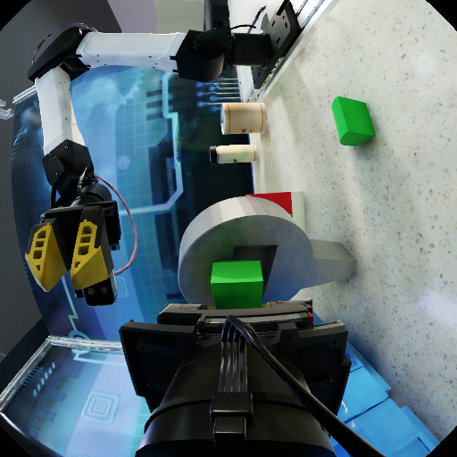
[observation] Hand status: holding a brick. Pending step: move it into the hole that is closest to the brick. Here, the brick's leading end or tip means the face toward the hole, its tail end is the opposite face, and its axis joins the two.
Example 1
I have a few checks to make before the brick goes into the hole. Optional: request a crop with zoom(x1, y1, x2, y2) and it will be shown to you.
zoom(150, 170, 290, 310)
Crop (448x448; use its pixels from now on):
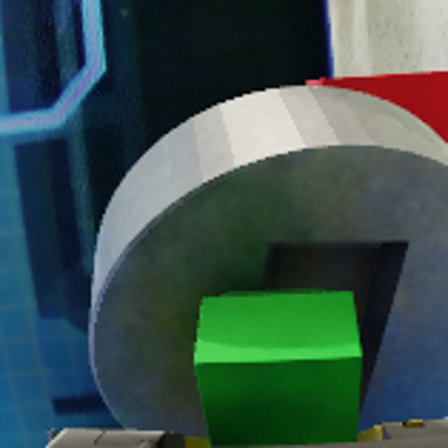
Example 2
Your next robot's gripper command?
Swing the brick's tail end 9.8 degrees right, pivoting on its leading end. Roll it 10.0 degrees clockwise, as seen from its tail end. Move the brick 10 mm right and 3 mm closer to the camera. Then slide it straight in.
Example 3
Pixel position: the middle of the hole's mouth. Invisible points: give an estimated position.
(318, 350)
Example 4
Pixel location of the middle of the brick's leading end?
(283, 378)
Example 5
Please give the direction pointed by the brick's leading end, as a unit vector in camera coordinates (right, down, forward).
[0.02, -0.53, 0.85]
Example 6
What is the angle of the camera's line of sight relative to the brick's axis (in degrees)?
48.3
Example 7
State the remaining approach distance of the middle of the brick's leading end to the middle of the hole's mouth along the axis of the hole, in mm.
3 mm
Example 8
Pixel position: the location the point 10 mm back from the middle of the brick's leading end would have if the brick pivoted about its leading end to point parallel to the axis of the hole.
(290, 408)
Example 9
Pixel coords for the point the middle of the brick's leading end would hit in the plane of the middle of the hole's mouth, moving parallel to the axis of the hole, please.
(281, 370)
